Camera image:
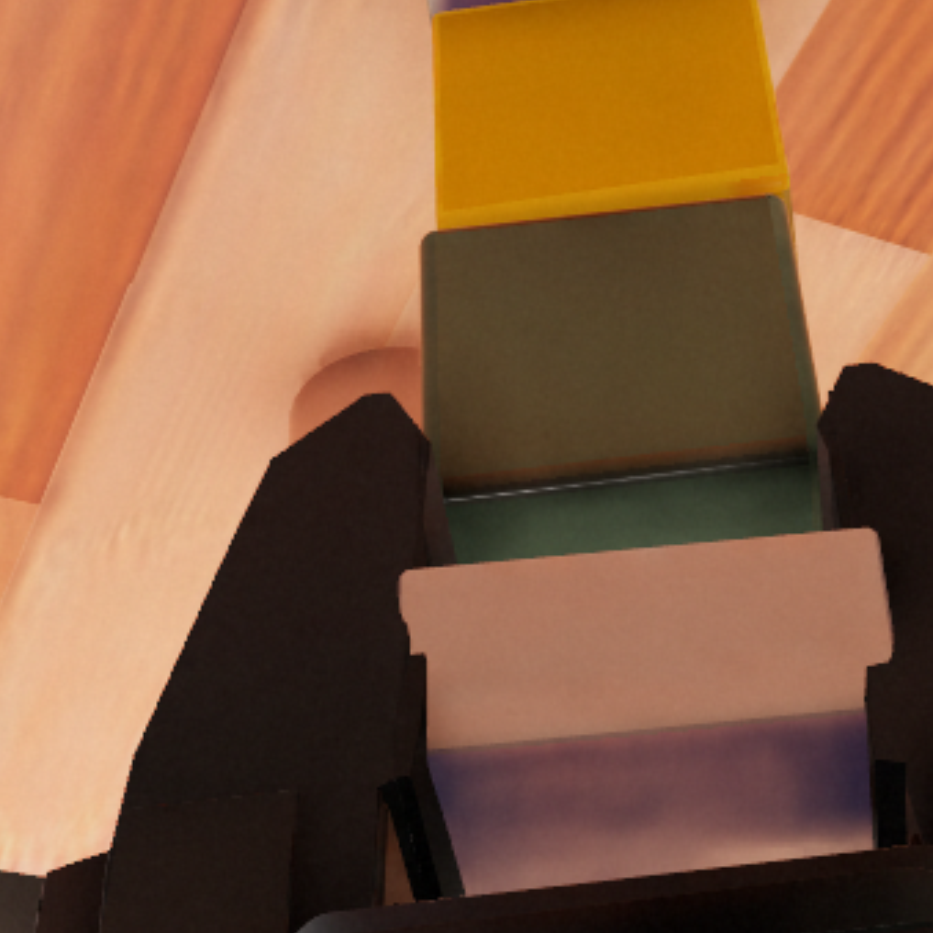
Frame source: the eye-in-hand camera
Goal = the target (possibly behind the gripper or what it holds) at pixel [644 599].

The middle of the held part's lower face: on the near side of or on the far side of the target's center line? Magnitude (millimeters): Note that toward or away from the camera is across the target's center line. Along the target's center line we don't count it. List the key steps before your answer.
Leading end at (653, 683), target at (644, 599)
Gap along the axis ≈ 18.8 mm
Pushed straight on, it lands at (631, 475)
Its miss has a component of 123.9 px to the near side
Scale that way ≈ 8.69 px/mm
Offset = 123.9 / 8.69 = 14.3 mm
Answer: 14.3 mm to the near side

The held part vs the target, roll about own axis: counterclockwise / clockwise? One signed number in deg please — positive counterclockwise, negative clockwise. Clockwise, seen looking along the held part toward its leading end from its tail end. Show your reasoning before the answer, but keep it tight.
Across its leading end, its midline runs from (428, 705) to (875, 662)
Matched to the target, that would run from (428, 707) to (875, 661)
So it's rolled about 1° clockwise
Answer: -1

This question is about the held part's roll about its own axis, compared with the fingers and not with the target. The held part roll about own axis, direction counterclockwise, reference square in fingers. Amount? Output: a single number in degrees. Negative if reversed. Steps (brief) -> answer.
Across its leading end, its midline runs from (428, 705) to (875, 662)
Square in the fingers, that would run from (429, 708) to (875, 659)
So it's rolled about 1° clockwise
Answer: -1
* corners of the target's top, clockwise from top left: (419, 495), (833, 448), (840, 689), (474, 734)
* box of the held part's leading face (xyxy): [395, 517, 876, 829]
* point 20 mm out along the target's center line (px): (666, 817)
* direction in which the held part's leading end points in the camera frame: [-0.10, -0.71, 0.69]
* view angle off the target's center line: 51°
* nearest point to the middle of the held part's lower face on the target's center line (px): (665, 803)
